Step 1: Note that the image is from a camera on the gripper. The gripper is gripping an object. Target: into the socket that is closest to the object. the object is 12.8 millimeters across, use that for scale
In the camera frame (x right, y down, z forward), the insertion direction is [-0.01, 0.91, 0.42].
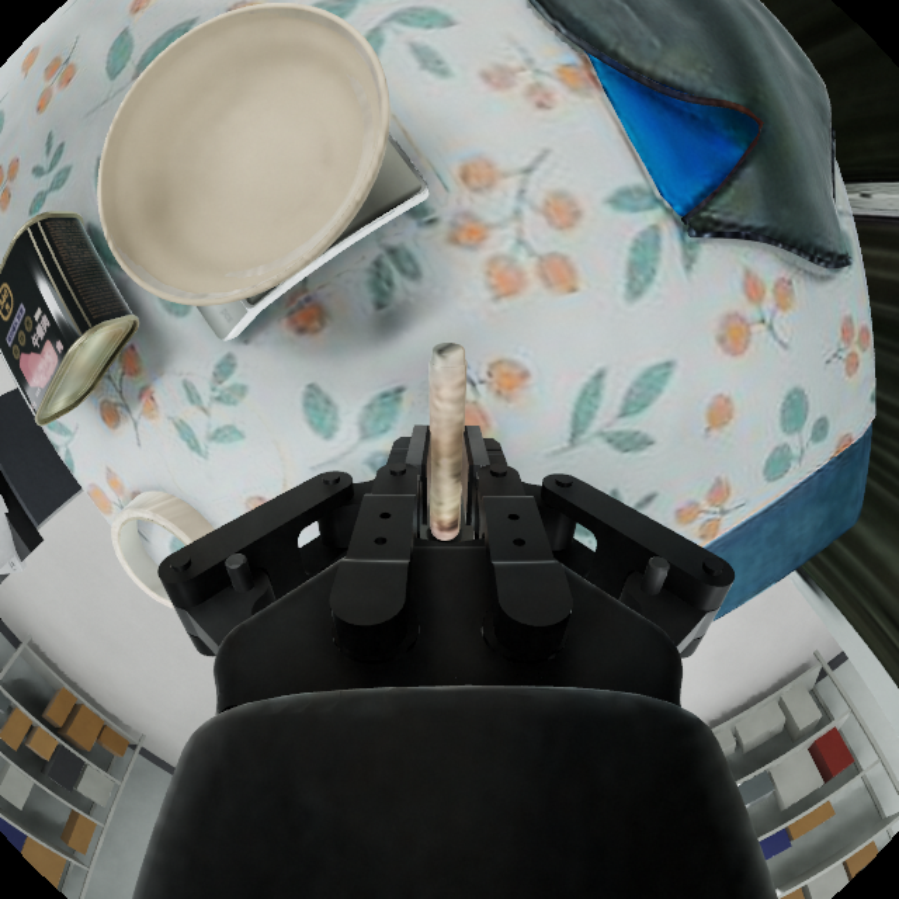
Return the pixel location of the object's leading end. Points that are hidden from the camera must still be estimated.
(444, 534)
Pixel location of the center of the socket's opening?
(444, 533)
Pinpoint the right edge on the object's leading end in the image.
(456, 534)
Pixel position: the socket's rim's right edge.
(463, 533)
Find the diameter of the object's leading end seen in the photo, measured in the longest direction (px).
23 px
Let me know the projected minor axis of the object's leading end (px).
16 px
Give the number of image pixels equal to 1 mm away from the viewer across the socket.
1.3
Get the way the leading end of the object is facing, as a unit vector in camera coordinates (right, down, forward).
[-0.02, 0.83, 0.56]
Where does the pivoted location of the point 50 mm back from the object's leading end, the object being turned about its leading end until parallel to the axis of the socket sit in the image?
(445, 430)
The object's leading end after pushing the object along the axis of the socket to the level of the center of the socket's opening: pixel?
(444, 538)
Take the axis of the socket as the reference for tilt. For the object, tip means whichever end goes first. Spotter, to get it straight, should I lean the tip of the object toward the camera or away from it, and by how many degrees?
Toward the camera, 9°
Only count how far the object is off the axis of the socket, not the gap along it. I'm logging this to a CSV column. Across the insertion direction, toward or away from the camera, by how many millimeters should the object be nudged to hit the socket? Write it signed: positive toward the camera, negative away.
-3.9
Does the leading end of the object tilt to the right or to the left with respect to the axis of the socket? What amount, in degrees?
0 degrees
